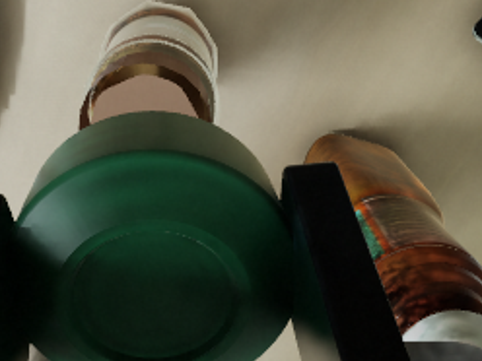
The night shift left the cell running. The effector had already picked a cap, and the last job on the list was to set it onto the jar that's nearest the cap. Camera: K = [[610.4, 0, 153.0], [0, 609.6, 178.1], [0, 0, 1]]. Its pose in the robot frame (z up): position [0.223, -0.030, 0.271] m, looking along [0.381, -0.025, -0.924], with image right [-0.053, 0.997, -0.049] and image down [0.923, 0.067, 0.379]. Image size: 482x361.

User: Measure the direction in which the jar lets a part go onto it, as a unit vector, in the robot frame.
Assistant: [0.00, 0.00, -1.00]

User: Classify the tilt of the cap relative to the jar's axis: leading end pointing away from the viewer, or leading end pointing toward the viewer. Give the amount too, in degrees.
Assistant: 4° toward

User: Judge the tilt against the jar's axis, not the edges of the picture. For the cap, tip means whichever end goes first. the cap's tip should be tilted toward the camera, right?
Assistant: no

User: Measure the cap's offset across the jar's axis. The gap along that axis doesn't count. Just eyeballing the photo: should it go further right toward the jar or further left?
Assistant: It should go further left.

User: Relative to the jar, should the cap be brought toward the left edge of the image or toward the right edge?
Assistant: It should be brought toward the left edge.

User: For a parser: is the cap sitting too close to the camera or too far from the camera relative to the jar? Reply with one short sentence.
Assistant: It is too close to the camera.

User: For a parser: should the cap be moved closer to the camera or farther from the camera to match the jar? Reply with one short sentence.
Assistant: It should be moved farther from the camera.

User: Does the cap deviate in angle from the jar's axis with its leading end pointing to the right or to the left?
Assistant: Left

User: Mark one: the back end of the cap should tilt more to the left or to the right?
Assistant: left

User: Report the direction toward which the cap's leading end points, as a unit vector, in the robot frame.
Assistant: [-0.08, -0.06, -0.99]
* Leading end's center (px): [152, 227]
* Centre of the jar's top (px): [143, 130]
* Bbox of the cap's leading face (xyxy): [27, 109, 277, 324]
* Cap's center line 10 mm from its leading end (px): [152, 263]
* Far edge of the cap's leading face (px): [134, 323]
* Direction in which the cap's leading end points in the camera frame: [0.00, -0.46, 0.89]
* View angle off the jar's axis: 18°
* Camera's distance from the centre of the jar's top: 16.2 cm
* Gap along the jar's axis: 66 mm
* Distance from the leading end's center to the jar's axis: 7 mm
